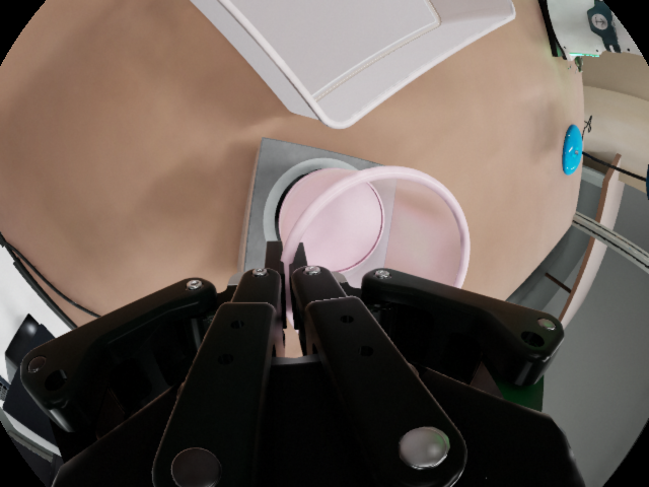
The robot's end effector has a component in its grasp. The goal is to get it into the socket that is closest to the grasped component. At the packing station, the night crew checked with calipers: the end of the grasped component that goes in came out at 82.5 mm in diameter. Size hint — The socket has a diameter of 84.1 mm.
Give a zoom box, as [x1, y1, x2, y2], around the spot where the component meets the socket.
[280, 150, 490, 360]
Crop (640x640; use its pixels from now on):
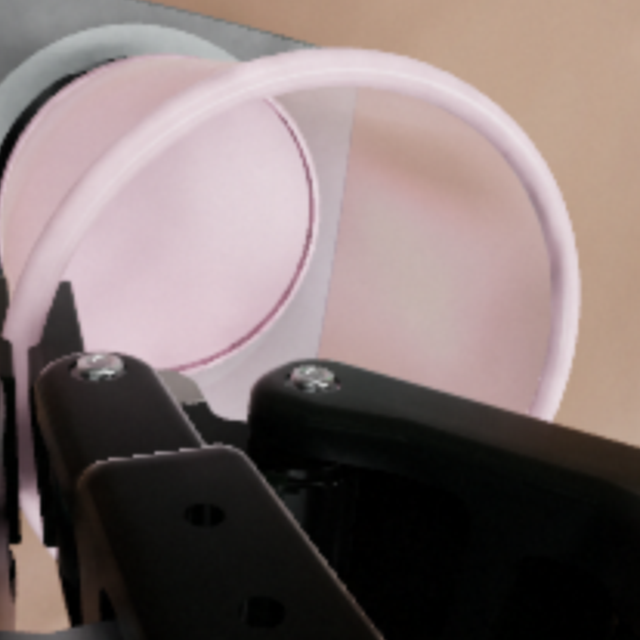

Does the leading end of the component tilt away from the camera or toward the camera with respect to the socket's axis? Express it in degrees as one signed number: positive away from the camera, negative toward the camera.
+5.1

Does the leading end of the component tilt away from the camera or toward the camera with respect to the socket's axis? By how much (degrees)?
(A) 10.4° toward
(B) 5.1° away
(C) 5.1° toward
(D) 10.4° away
B

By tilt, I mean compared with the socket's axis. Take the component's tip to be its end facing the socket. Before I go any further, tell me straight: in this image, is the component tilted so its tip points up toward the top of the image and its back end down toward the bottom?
Yes

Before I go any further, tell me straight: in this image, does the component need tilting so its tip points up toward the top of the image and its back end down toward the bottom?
No
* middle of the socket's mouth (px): (144, 217)
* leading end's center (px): (162, 221)
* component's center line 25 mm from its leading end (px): (191, 247)
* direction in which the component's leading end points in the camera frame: [-0.22, -0.31, 0.93]
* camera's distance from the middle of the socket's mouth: 20.2 cm
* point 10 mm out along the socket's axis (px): (158, 220)
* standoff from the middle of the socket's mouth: 10.6 mm
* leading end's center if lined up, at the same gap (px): (159, 220)
